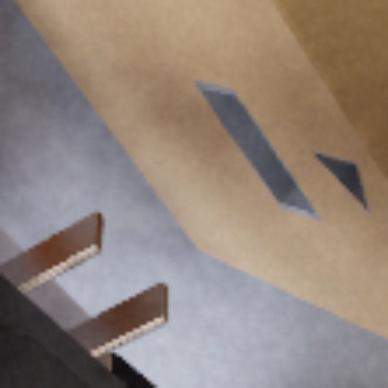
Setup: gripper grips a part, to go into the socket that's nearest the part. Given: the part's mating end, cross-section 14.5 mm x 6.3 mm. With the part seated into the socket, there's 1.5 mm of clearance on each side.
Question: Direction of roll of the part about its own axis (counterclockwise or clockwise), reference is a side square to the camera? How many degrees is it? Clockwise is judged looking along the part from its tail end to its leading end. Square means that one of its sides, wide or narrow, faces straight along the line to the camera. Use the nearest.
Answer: Clockwise, 35°
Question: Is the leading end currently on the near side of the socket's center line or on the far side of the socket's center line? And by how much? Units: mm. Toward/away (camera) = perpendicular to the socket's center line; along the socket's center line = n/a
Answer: Near side, 0.4 mm
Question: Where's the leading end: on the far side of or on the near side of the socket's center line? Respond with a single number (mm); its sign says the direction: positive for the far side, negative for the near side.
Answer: -0.4
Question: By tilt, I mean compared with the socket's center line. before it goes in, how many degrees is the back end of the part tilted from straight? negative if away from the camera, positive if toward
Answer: -32°
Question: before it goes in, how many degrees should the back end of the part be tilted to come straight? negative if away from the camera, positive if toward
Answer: +32°
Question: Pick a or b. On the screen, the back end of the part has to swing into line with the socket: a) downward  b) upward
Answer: a
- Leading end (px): (134, 266)
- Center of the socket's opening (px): (258, 151)
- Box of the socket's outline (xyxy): [199, 88, 316, 214]
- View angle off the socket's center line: 74°
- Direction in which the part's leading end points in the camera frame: [0.79, -0.41, -0.46]
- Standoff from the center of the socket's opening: 19.7 mm
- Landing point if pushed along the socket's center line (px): (261, 154)
